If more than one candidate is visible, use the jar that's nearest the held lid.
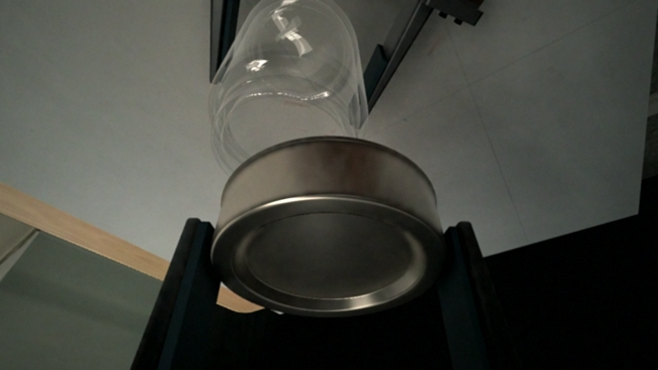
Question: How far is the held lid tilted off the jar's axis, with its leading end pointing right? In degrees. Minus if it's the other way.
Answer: 0
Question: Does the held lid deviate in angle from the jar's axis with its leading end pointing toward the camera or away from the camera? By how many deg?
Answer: 1° away
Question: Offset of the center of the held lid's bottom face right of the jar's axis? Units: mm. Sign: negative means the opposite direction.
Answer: 19
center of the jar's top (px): [284, 155]
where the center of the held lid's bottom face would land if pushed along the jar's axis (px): [328, 159]
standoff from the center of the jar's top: 32 mm
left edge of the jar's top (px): [210, 149]
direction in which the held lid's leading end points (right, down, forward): [0.00, -0.71, 0.70]
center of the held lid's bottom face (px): [328, 220]
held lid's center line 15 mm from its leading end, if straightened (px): [328, 258]
